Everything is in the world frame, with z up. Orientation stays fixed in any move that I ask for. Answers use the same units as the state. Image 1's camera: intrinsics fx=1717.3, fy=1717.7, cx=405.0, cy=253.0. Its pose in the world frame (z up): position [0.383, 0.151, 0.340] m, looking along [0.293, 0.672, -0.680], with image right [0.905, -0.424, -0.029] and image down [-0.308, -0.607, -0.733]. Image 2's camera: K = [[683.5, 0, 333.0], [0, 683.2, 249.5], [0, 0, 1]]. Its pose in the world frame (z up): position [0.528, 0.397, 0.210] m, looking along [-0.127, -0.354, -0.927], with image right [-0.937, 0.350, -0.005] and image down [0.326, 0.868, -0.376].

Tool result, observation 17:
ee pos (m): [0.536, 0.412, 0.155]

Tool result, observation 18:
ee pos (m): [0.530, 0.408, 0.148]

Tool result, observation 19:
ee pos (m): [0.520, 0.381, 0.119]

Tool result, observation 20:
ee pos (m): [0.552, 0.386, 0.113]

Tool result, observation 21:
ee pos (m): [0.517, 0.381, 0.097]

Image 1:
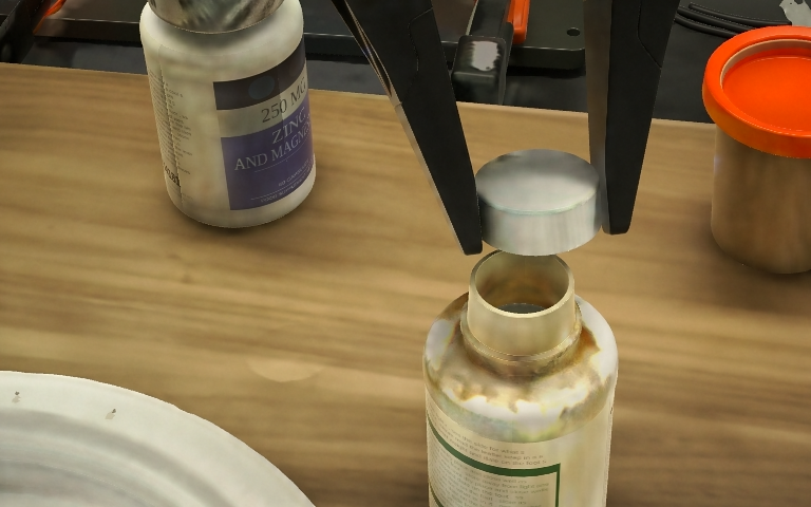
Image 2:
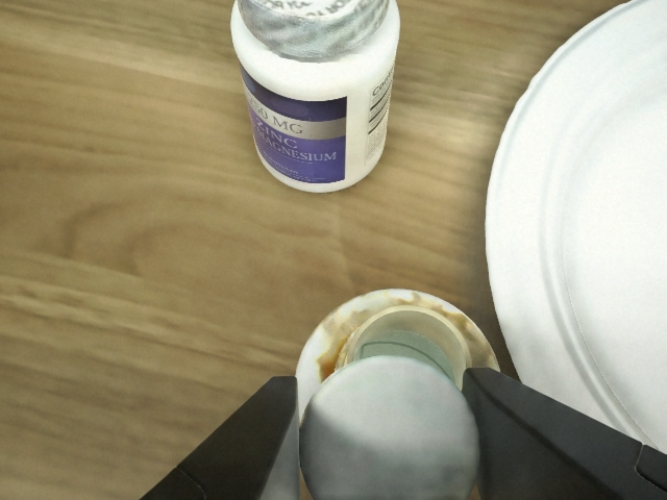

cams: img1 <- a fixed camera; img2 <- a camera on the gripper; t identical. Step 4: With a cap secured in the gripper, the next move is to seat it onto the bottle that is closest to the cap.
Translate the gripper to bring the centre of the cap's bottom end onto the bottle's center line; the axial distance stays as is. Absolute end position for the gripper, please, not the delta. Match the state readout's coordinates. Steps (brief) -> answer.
Now at [0.517, 0.381, 0.097]
Move by [-0.009, -0.011, 0.000]
x: 0.517 - 0.009 = 0.508
y: 0.381 - 0.011 = 0.370
z: 0.097 + 0.000 = 0.097
Final answer: [0.508, 0.370, 0.097]
